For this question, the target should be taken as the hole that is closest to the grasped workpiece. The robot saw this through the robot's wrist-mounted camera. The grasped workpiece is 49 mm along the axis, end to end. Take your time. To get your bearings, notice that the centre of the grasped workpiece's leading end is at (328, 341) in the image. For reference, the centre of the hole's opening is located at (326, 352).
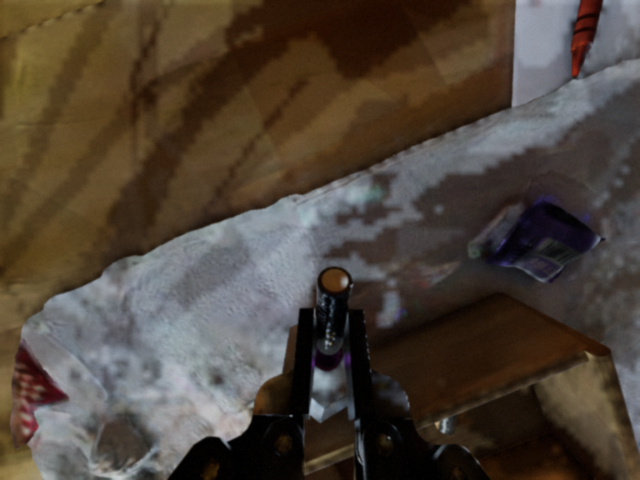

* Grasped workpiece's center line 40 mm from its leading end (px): (336, 296)
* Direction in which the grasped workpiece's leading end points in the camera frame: [-0.05, 0.75, 0.66]
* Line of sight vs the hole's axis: 23°

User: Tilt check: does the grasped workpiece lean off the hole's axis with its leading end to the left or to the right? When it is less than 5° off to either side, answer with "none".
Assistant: none

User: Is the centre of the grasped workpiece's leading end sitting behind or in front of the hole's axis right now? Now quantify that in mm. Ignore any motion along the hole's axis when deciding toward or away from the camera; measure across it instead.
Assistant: In front, 2 mm

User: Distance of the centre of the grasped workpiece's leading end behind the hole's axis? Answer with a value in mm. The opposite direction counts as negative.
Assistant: -2
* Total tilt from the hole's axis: 1°
